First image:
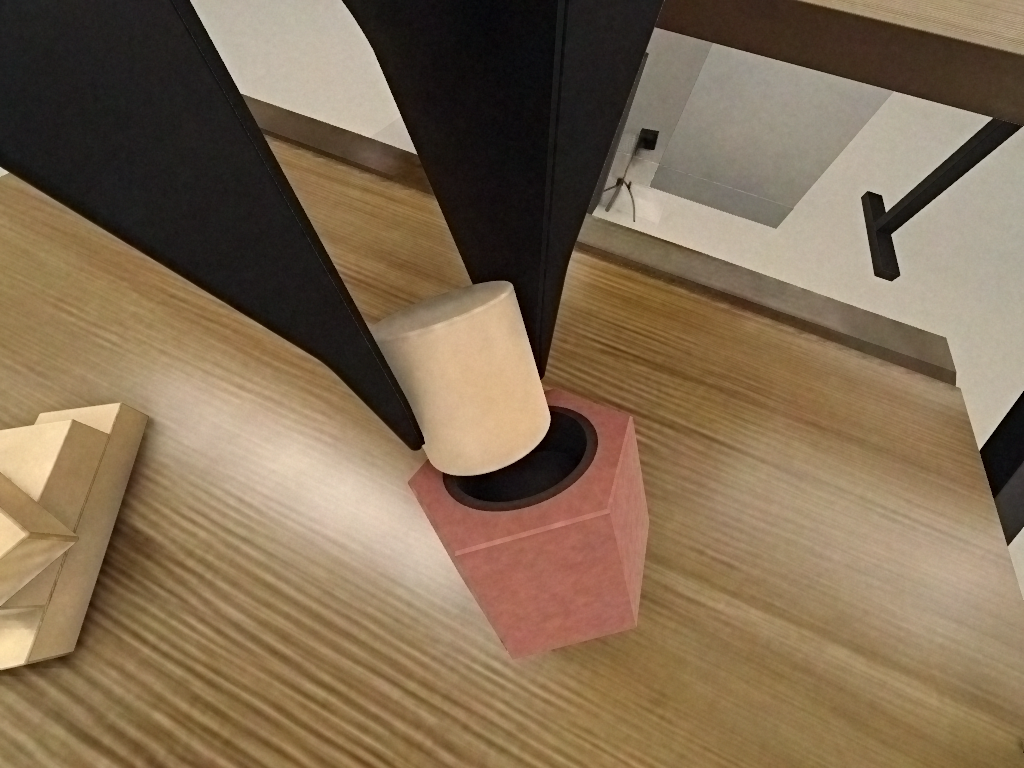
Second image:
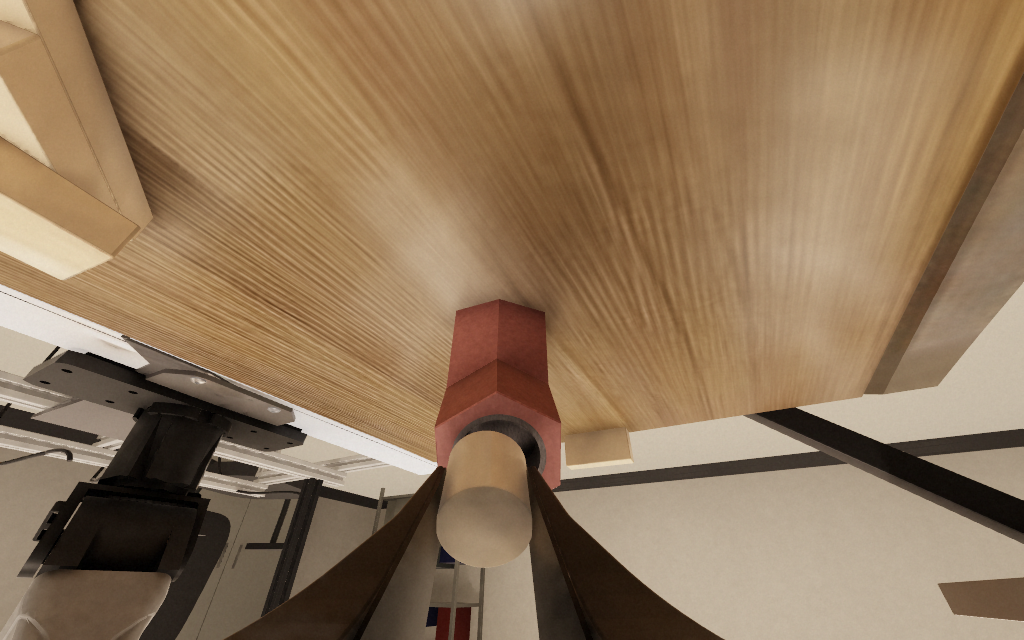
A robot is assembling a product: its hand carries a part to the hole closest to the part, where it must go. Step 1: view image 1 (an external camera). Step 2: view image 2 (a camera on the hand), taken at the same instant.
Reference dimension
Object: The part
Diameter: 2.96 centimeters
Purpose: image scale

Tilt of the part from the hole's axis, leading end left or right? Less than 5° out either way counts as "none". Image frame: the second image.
none

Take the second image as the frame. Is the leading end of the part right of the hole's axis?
no

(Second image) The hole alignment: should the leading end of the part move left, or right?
right

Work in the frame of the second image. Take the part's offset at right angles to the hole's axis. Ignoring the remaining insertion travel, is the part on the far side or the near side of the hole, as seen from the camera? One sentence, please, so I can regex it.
It is on the near side.

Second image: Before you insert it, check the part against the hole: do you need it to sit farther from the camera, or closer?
Farther
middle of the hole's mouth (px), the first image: [517, 448]
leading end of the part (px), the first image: [488, 431]
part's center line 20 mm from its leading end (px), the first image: [457, 354]
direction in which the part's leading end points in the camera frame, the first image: [0.29, 0.85, 0.44]
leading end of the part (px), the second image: [487, 464]
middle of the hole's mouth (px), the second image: [499, 457]
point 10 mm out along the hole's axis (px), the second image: [499, 474]
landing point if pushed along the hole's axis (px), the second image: [487, 453]
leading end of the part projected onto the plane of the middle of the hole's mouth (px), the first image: [498, 455]
